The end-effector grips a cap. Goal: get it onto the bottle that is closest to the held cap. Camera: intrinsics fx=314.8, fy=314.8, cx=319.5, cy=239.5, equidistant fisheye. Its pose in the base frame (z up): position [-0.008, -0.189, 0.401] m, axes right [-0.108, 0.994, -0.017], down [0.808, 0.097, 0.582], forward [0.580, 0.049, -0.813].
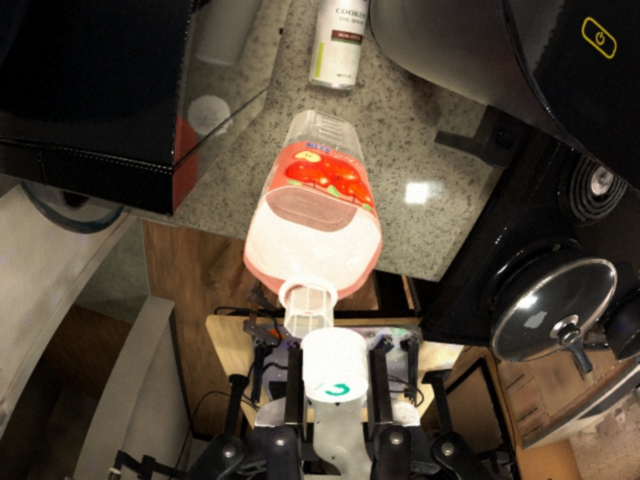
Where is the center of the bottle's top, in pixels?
(308, 326)
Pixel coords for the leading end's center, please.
(333, 346)
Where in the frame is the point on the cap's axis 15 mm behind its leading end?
(333, 373)
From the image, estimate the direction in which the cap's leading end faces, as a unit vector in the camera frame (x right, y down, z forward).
[0.02, -0.57, 0.82]
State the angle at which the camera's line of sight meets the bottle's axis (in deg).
51
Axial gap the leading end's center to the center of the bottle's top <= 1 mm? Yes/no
no
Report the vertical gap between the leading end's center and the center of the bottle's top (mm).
14.4
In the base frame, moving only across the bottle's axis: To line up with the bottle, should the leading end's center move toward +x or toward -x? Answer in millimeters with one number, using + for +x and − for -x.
+3.5
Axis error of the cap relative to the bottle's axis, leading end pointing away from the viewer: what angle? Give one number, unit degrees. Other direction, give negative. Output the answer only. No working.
+1
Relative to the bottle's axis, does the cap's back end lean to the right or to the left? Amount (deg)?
0°
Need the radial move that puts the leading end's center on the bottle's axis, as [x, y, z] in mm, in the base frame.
[3.5, -12.0, 0.0]
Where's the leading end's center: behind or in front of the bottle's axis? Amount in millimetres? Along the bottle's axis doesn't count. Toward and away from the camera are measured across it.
2.3 mm in front
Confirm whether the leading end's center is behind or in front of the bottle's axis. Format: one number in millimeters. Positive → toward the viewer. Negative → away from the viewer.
+2.3
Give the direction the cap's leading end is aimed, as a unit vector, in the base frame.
[0.01, 0.00, -1.00]
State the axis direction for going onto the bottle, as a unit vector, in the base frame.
[0.00, 0.00, -1.00]
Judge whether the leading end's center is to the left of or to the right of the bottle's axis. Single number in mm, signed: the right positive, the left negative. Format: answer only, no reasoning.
+12.3
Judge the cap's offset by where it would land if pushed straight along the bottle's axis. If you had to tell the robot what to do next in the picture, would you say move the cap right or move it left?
I'd say move it left.
